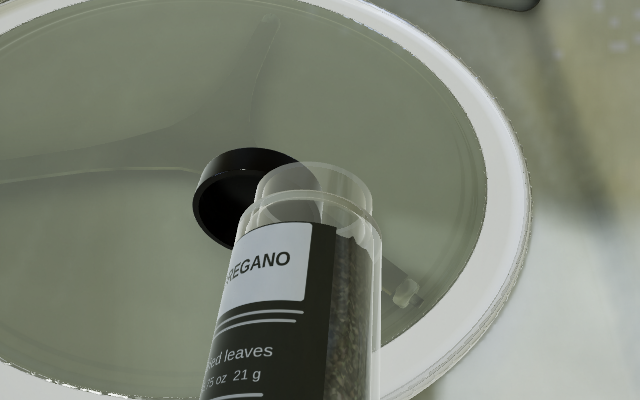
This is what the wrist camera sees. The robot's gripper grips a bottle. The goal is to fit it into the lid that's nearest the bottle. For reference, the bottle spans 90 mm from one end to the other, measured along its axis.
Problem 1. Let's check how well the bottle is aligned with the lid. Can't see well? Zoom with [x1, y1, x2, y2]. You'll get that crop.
[120, 10, 510, 400]
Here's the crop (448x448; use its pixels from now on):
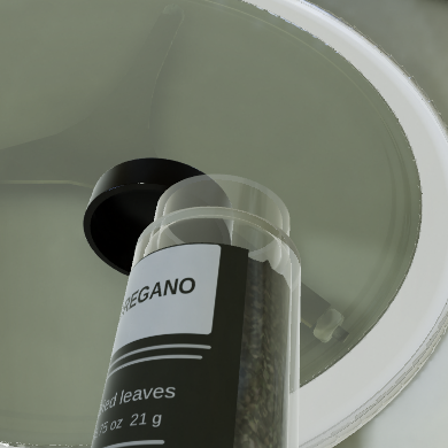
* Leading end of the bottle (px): (222, 219)
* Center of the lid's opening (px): (156, 238)
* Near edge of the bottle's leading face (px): (234, 175)
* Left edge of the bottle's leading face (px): (156, 208)
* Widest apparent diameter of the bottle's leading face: 134 px
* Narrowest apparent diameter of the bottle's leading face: 83 px
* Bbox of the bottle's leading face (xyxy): [156, 174, 289, 258]
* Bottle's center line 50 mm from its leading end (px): (203, 390)
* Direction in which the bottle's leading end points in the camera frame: [0.08, -0.78, 0.63]
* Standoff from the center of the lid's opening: 2.5 mm
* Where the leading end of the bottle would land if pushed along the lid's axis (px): (223, 213)
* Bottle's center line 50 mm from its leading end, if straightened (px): (199, 380)

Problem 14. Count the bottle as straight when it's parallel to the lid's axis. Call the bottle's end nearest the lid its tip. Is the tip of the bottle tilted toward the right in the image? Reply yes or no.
no

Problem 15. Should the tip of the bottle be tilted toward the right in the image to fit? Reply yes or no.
yes

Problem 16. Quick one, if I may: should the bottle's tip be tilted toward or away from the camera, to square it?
Away

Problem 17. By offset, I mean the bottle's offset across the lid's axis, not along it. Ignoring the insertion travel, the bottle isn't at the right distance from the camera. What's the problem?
It's too close to the camera.

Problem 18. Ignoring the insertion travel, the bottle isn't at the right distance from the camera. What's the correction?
Move it farther from the camera.
